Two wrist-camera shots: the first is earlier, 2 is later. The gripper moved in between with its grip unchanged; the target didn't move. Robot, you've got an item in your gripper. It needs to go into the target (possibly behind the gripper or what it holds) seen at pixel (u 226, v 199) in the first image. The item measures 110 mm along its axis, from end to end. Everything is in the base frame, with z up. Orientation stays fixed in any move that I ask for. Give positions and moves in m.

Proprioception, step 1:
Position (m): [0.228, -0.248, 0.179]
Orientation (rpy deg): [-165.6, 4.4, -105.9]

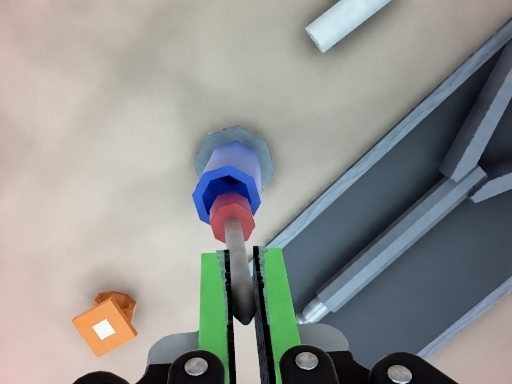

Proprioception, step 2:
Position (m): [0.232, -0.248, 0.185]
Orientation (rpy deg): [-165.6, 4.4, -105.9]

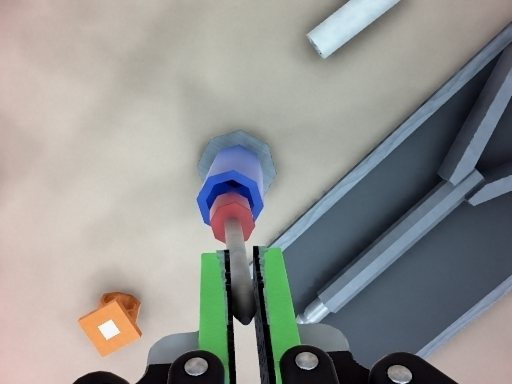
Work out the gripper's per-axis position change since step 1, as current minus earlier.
[0.004, 0.000, 0.006]
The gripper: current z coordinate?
0.185
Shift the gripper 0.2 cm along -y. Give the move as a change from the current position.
[0.000, -0.002, 0.000]
